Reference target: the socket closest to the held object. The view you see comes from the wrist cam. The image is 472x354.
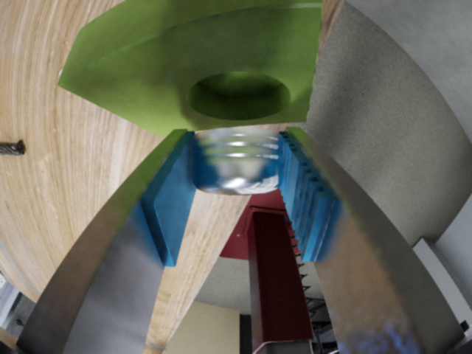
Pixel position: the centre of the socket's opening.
(238, 101)

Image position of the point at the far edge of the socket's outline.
(239, 120)

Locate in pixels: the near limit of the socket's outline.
(238, 71)

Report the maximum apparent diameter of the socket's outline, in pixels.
104 px

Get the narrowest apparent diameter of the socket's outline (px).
49 px

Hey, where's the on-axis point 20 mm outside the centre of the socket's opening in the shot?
(239, 153)

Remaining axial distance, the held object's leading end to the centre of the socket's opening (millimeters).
12.7 mm

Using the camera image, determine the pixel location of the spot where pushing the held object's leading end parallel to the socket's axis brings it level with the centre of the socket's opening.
(237, 107)

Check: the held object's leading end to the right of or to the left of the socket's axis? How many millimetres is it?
left, 0.6 mm

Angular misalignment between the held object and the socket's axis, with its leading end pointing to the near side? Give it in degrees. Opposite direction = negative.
+6

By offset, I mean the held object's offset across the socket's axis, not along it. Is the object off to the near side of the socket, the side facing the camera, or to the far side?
far
